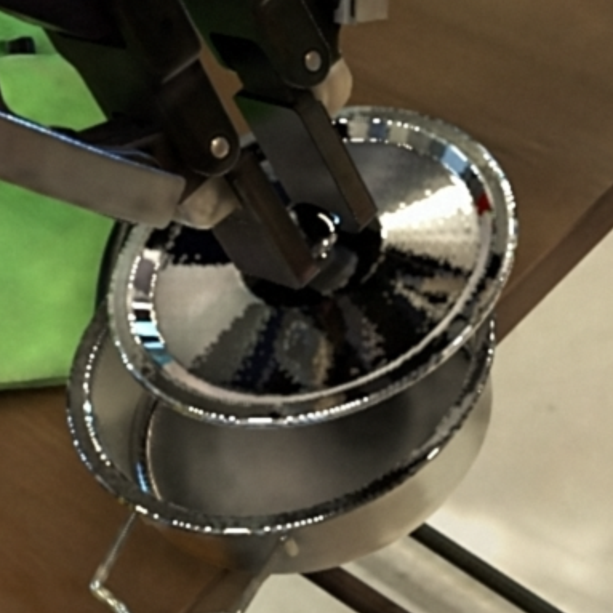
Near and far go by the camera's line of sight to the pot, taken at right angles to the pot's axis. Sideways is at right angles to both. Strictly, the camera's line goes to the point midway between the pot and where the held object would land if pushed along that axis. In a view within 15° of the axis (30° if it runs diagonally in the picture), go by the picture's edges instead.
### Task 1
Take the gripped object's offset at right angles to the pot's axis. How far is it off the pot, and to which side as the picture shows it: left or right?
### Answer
14.8 mm to the right
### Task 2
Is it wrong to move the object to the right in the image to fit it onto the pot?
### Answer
Yes
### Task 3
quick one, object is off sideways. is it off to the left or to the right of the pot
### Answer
to the right
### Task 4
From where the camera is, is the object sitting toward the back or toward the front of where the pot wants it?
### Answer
back
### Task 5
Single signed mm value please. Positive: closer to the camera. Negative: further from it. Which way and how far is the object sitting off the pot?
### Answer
-17.7
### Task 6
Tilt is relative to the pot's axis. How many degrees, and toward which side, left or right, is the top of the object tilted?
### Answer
4 degrees, left
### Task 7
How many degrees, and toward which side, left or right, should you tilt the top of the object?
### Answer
4 degrees, right
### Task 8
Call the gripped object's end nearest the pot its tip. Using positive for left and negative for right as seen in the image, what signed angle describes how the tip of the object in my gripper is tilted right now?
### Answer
-4°
